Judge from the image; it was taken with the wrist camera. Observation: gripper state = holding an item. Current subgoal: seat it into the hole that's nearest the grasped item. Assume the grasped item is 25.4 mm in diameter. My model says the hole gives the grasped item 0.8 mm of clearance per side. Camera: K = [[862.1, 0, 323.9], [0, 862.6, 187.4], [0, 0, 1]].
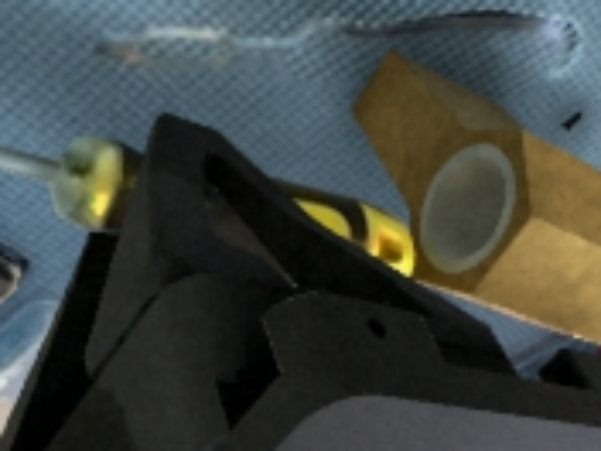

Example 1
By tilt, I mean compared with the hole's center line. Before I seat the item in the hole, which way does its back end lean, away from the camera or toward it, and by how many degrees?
Toward the camera, by 6 degrees.
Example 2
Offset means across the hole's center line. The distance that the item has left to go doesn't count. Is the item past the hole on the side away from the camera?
Yes
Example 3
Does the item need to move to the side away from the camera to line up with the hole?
No
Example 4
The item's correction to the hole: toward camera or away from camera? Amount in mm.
Toward camera, 13.0 mm.
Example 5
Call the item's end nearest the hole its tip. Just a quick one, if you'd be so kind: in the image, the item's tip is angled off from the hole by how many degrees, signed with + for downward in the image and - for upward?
-4°
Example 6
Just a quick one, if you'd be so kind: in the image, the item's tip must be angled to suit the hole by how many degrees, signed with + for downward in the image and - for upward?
+4°
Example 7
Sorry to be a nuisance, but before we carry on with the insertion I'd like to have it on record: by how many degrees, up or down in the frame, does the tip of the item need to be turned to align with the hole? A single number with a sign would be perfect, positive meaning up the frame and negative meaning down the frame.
-4°
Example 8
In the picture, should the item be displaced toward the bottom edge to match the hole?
No
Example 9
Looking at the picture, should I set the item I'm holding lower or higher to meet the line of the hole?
higher
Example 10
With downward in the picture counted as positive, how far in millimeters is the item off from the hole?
+18.5 mm
